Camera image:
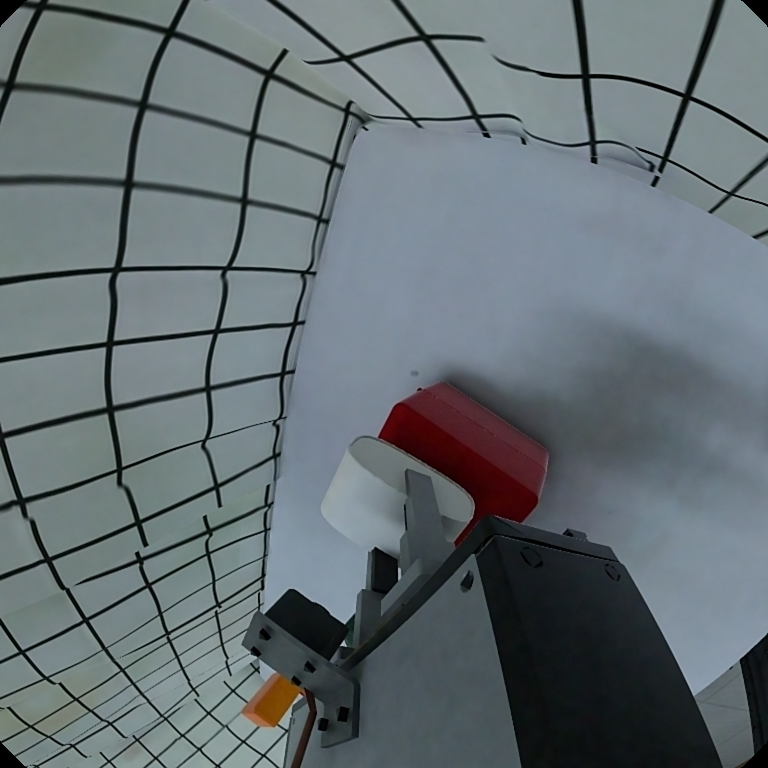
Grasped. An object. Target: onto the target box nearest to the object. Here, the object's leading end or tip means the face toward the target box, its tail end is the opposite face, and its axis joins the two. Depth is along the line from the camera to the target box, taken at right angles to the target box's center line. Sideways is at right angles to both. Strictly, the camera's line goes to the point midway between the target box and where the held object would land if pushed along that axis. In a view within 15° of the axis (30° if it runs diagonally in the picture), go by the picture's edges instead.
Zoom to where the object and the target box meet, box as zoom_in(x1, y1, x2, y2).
zoom_in(160, 210, 600, 650)
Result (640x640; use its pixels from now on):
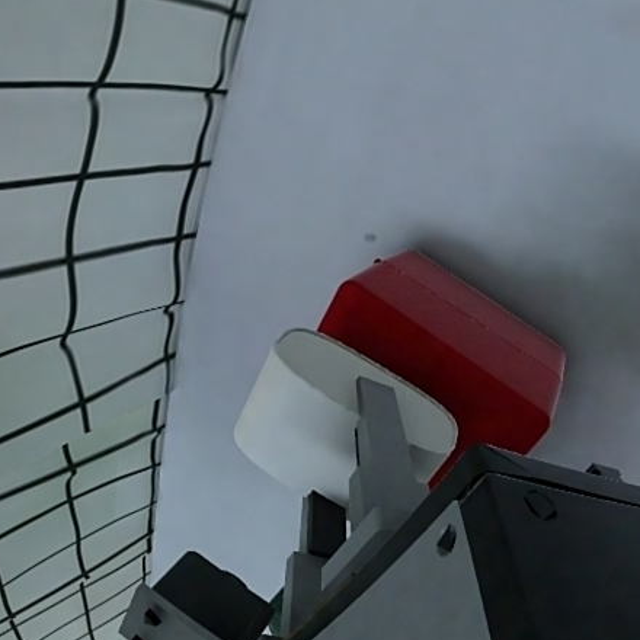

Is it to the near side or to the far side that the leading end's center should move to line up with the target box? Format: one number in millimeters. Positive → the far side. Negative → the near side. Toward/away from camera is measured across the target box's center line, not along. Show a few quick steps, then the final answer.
Leading end at [357, 407], target box at [386, 437]
Gap along the axis ≈ 22.5 mm
Pushed straight on, it lands at [380, 384]
Its miss has a component of 36.4 px to the near side
Scale that way ≈ 1.89 px/mm
Offset = 36.4 / 1.89 = 19.3 mm
Answer: +19.3

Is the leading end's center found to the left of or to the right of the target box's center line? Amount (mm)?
17.2 mm left

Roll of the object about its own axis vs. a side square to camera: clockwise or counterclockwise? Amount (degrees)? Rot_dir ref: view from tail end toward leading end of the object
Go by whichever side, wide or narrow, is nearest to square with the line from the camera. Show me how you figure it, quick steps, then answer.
Across its leading end, its midline runs from [306, 376] to [408, 437]
Square to the camera, that would run from [305, 378] to [409, 435]
So it's rolled about 2° clockwise
Answer: 2° clockwise

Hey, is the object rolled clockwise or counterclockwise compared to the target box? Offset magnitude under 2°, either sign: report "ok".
ok

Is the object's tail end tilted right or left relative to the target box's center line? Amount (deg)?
9° right

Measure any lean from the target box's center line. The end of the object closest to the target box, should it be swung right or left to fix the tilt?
It should be swung right.

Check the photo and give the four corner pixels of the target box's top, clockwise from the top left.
[347, 305], [525, 430], [417, 545], [275, 437]

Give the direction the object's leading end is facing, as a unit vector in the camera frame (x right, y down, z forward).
[0.32, -0.22, 0.92]

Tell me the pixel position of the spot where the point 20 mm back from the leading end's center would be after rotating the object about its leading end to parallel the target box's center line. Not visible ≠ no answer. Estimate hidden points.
[332, 431]

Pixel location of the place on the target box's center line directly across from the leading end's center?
[364, 464]
